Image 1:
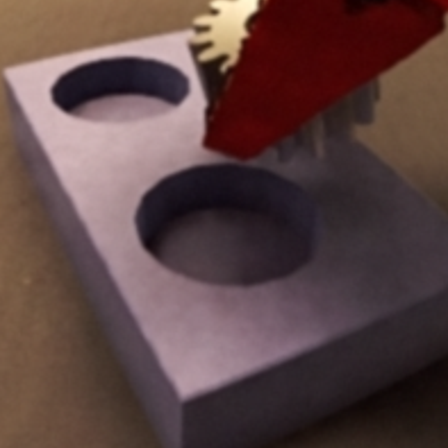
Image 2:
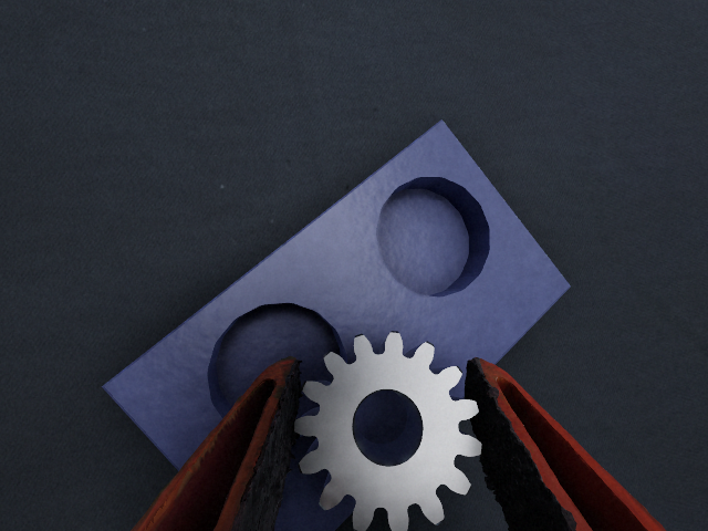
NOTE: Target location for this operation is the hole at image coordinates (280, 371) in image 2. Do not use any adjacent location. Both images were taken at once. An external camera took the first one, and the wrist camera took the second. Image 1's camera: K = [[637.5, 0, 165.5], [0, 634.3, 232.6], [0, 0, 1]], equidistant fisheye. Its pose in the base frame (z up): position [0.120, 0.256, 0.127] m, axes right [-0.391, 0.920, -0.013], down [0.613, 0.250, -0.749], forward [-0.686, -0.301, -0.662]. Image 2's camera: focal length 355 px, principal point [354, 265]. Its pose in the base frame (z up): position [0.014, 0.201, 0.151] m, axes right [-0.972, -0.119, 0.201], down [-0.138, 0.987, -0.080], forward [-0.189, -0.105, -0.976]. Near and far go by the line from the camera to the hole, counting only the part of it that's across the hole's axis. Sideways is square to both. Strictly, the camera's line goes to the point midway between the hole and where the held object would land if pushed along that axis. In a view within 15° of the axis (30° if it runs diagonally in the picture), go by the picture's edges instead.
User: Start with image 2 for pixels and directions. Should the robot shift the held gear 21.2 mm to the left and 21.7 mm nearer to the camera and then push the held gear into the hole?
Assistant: No. Tilt the held gear's tail end 5 degrees to the right and 17 degrees further from the camera, pivoting on its leading end. Then make that move, and guide it straight in.
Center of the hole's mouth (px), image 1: [230, 217]
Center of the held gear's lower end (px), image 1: [295, 104]
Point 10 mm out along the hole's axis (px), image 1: [232, 183]
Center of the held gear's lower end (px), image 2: [380, 414]
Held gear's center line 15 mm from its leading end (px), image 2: [384, 421]
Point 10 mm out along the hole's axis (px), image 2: [280, 378]
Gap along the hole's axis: 16.1 mm
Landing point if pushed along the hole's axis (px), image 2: [367, 398]
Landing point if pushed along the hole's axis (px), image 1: [289, 157]
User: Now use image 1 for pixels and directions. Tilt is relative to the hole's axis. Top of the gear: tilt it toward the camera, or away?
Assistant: Away
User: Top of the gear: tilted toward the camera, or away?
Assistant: Toward
